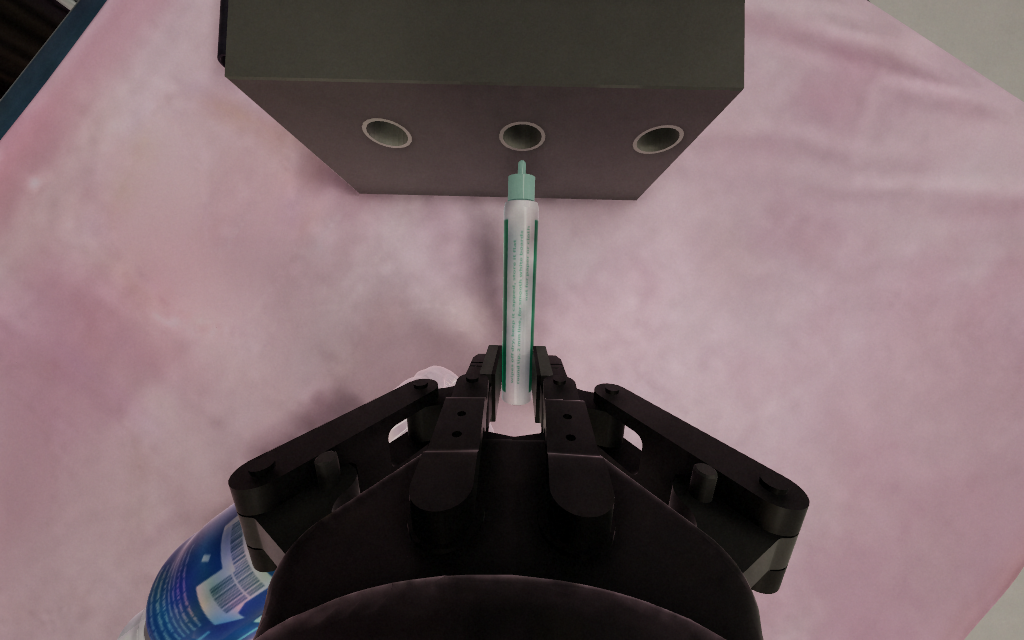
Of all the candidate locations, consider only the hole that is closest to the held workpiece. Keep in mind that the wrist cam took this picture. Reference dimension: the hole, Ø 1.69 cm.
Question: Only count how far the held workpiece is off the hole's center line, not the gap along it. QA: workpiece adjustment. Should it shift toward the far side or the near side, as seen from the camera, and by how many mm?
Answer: Near side, 5.7 mm

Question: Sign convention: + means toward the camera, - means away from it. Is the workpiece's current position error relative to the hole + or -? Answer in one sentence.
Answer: The error is -.

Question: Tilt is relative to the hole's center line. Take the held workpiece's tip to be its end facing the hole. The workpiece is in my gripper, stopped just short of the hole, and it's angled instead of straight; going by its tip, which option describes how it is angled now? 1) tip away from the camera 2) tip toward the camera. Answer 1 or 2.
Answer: 2

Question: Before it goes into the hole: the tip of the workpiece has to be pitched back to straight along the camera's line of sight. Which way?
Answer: Away from the lens
